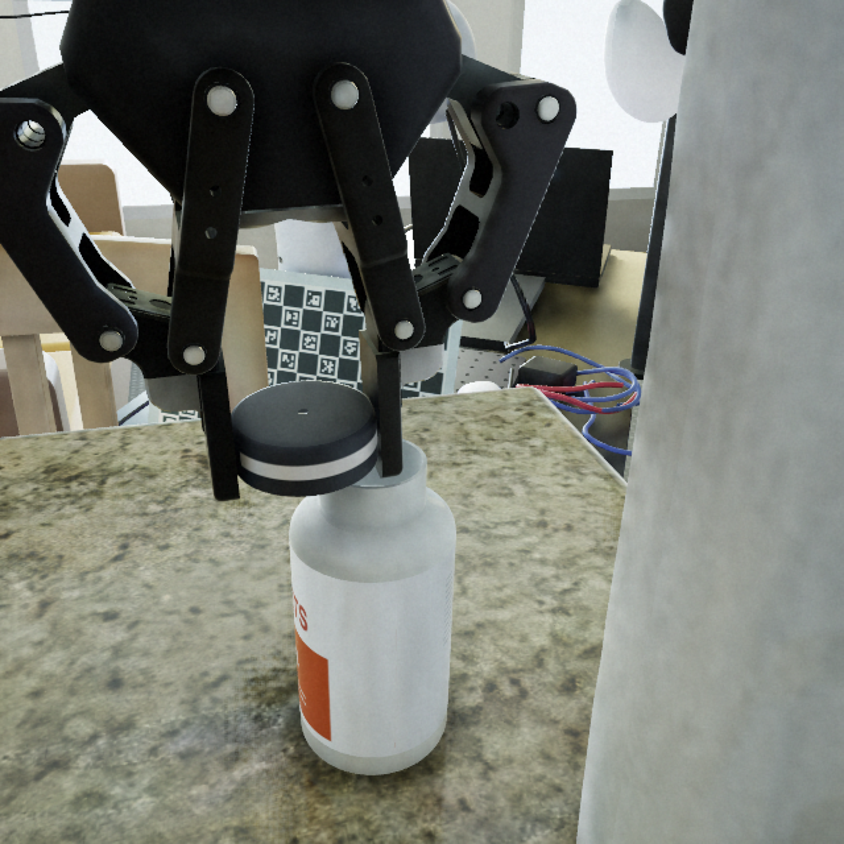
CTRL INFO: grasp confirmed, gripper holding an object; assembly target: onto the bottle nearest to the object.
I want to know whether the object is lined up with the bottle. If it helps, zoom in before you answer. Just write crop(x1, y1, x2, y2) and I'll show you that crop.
crop(110, 260, 520, 670)
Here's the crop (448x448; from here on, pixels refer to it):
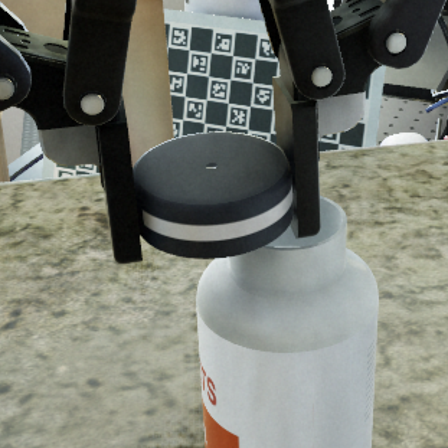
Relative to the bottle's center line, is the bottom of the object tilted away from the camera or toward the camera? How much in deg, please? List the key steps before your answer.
Bottom at [215, 215]
10 mm back along its center line: [212, 181]
If it were straight, that would be at [213, 180]
The difference has a component of 0.8 px toward the camera
At about 1.85 px/mm, that's 0.8 / 1.85 = 0.4 mm
Its upper end leans asin(0.4 / 10) = 2° that way, so its bottom points away from the camera
Answer: away, 2°
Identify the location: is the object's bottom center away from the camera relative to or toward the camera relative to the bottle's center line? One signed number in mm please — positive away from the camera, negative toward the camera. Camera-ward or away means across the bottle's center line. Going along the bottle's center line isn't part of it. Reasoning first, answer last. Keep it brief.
Bottom at [215, 215], bottle at [287, 218]
Gap along the axis ≈ 5.5 mm
Pushed straight on, it lands at [216, 234]
Its miss has a component of 13.1 px toward the camera
Scale that way ≈ 1.93 px/mm
Offset = 13.1 / 1.93 = 6.8 mm
Answer: -6.8
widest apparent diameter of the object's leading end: 158 px
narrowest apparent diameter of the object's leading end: 82 px
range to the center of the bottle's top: 24.0 cm
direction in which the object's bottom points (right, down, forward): [0.00, 0.87, 0.49]
